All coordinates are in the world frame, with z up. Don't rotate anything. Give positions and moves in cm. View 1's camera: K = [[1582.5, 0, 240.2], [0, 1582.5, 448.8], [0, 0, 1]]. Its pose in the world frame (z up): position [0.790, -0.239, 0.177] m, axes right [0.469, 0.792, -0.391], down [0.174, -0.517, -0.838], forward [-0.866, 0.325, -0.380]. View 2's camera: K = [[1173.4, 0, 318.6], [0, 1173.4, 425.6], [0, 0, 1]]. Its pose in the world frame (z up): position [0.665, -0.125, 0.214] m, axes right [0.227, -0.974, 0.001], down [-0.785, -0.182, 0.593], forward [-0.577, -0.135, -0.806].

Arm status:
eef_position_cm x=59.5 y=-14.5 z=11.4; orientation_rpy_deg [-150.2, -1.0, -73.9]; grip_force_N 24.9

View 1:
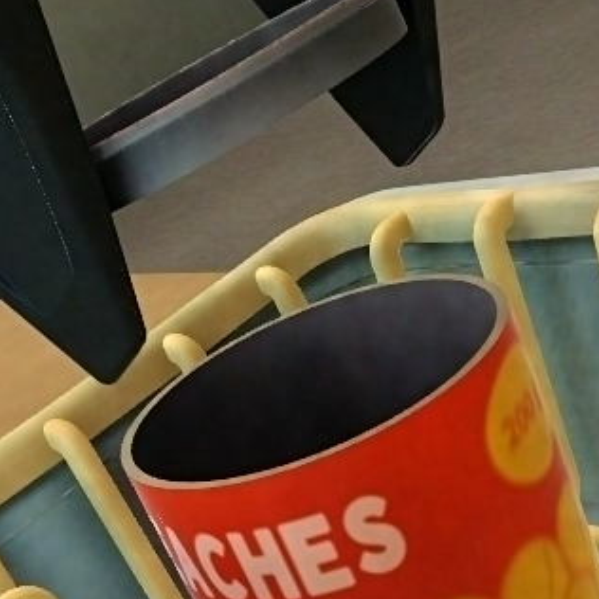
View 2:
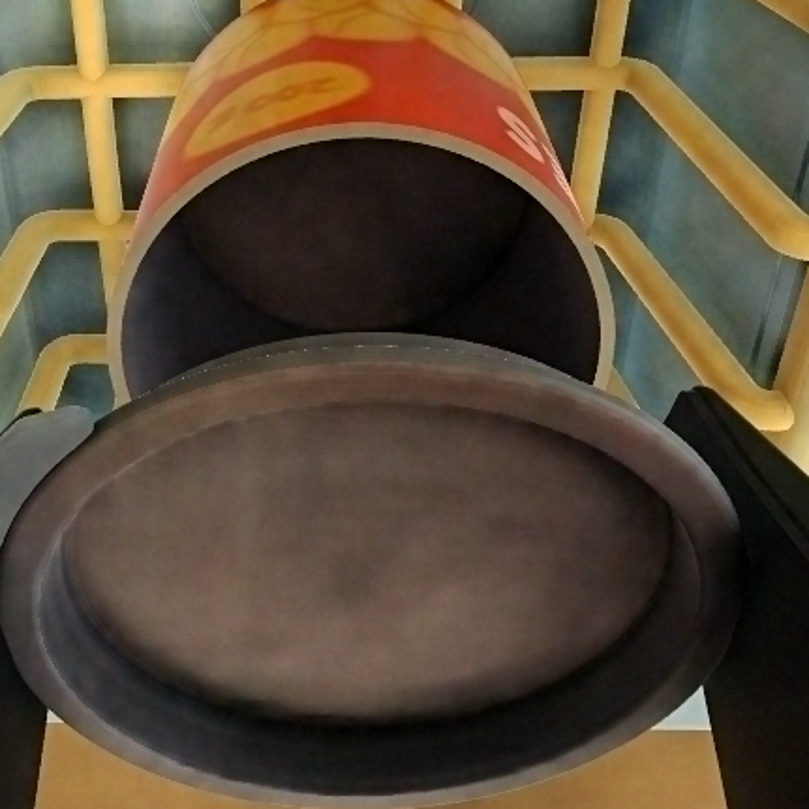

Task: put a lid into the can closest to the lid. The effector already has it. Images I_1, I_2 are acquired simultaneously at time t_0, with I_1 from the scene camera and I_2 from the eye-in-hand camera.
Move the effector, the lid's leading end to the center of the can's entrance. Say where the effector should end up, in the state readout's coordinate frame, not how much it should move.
x=59.2 y=-14.6 z=7.5
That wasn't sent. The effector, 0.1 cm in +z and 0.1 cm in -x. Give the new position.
x=59.4 y=-14.5 z=11.5
